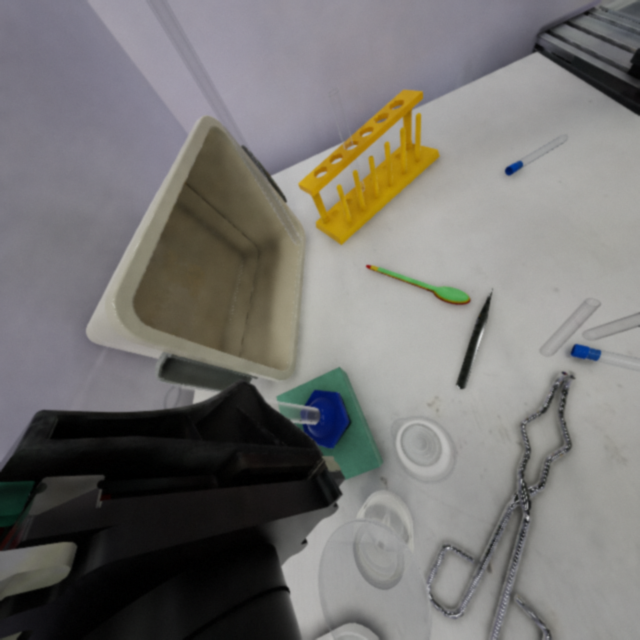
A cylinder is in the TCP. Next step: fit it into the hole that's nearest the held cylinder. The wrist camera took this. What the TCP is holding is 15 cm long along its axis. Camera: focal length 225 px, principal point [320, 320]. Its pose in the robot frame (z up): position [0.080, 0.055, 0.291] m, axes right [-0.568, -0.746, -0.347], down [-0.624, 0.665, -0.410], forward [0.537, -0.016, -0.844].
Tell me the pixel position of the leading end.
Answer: [324, 417]
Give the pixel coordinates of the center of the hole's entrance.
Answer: [324, 417]
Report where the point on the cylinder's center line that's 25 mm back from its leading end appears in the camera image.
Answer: [309, 415]
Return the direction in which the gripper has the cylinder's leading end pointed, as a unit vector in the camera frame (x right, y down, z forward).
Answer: [0.58, 0.38, 0.72]
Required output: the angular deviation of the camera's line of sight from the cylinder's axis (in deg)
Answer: 35
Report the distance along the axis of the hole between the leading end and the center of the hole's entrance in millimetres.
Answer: Hard to tell from this far: probably 1 to 29 mm. A closer look would settle it.
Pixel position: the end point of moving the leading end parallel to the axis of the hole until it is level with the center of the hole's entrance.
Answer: [330, 417]
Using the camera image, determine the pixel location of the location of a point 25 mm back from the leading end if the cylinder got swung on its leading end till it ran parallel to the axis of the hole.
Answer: [315, 415]
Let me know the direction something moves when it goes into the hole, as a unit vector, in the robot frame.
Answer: [0.00, 0.00, -1.00]
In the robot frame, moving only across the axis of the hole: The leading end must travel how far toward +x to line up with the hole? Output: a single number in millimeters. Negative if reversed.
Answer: +4.1
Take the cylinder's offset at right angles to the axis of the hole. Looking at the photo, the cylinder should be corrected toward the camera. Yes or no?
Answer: No
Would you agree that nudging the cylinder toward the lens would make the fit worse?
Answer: Yes
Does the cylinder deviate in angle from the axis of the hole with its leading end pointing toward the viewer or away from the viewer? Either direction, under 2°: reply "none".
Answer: toward
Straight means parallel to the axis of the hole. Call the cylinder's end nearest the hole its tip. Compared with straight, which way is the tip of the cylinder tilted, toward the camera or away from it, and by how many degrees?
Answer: Toward the camera, 15°
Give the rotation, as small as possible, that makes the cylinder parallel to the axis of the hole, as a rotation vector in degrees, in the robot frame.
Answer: [11, -11, 0]
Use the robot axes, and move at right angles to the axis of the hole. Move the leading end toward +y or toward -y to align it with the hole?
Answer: +y
